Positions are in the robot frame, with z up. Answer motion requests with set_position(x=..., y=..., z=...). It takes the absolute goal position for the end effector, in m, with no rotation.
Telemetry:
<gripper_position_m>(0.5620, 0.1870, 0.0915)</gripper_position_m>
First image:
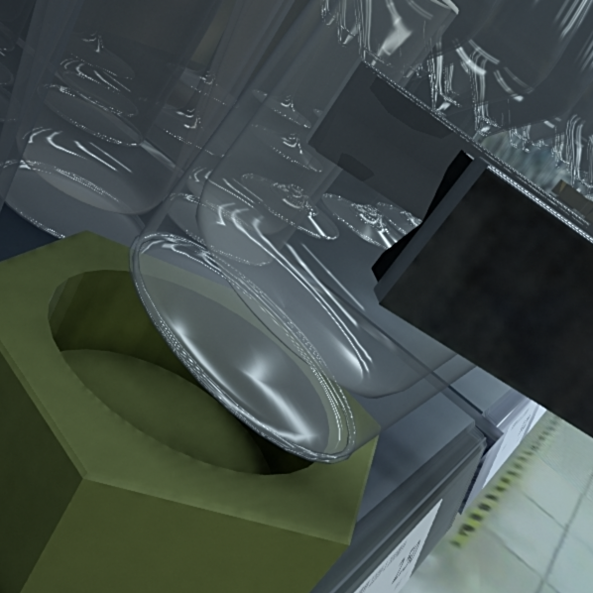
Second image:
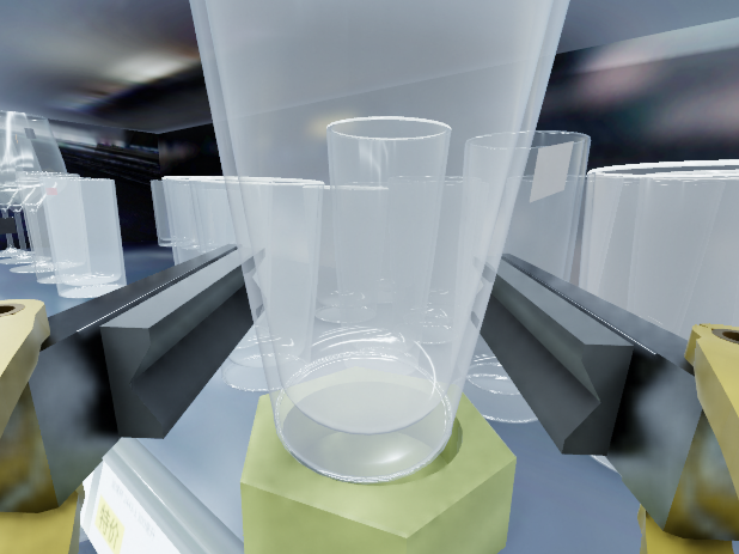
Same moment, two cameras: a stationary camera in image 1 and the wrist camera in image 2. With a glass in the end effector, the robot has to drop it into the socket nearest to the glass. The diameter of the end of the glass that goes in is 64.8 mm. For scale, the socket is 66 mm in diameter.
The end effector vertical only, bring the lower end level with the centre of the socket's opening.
set_position(x=0.5620, y=0.1870, z=0.0822)
